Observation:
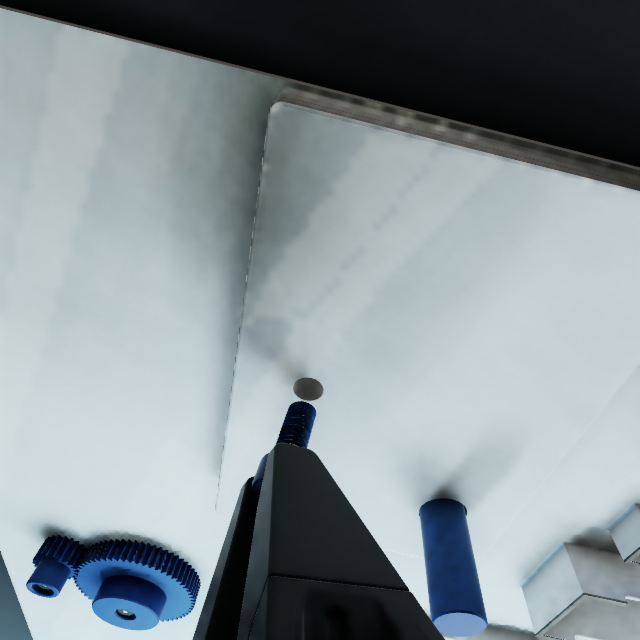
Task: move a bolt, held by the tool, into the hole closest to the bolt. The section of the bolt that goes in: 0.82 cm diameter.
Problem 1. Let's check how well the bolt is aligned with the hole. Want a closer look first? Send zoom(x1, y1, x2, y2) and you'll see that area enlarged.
zoom(250, 360, 350, 460)
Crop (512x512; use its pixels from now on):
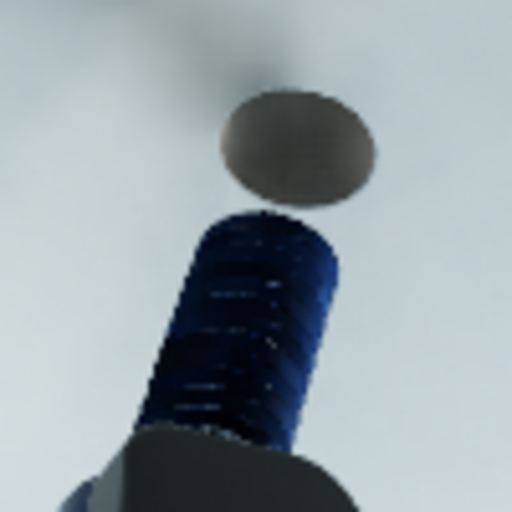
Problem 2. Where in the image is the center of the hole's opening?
[297, 151]
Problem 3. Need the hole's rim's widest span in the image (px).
154 px
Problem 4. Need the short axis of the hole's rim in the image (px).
114 px
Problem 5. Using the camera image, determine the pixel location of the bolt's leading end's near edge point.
[277, 208]
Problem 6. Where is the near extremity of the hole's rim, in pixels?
[307, 92]
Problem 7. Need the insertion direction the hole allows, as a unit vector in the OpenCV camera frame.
[0.09, -0.54, 0.84]
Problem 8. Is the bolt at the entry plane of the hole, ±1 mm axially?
no
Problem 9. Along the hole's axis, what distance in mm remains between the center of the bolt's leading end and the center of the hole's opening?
6.8 mm
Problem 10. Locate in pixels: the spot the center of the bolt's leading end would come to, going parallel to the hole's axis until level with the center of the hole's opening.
[283, 177]
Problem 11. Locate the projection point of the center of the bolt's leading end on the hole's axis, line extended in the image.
[283, 233]
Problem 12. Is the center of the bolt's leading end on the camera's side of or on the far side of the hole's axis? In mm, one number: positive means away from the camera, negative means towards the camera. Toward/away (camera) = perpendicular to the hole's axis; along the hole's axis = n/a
2.3
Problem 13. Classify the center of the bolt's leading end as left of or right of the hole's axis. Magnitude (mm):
left, 0.6 mm
